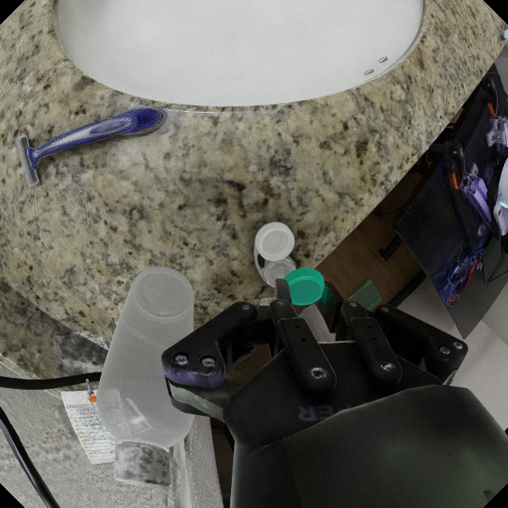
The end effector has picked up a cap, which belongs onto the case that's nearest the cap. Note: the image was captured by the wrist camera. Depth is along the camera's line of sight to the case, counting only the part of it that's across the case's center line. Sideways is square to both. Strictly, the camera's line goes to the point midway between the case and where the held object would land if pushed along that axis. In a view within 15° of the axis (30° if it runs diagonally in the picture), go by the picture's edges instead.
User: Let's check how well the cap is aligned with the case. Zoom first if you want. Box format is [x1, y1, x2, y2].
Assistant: [250, 190, 370, 310]
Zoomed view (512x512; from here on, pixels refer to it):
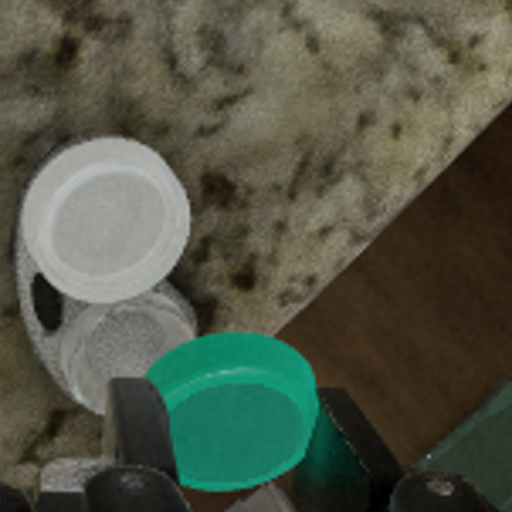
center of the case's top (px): (133, 361)
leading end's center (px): (225, 398)
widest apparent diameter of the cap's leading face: 182 px
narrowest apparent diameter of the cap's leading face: 126 px
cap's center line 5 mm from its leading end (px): (228, 420)
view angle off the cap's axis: 46 degrees
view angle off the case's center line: 38 degrees
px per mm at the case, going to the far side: 3.8
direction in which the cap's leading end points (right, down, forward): [0.04, -0.62, 0.79]
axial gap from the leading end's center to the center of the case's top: 34.3 mm
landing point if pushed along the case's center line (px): (160, 300)

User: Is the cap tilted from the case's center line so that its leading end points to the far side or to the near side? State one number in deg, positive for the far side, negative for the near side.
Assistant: -1

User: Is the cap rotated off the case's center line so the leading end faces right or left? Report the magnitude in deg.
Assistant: right, 17 degrees

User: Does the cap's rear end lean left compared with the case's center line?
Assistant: yes

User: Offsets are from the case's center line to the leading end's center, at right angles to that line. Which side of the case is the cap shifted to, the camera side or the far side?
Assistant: The camera side, 9.6 mm.
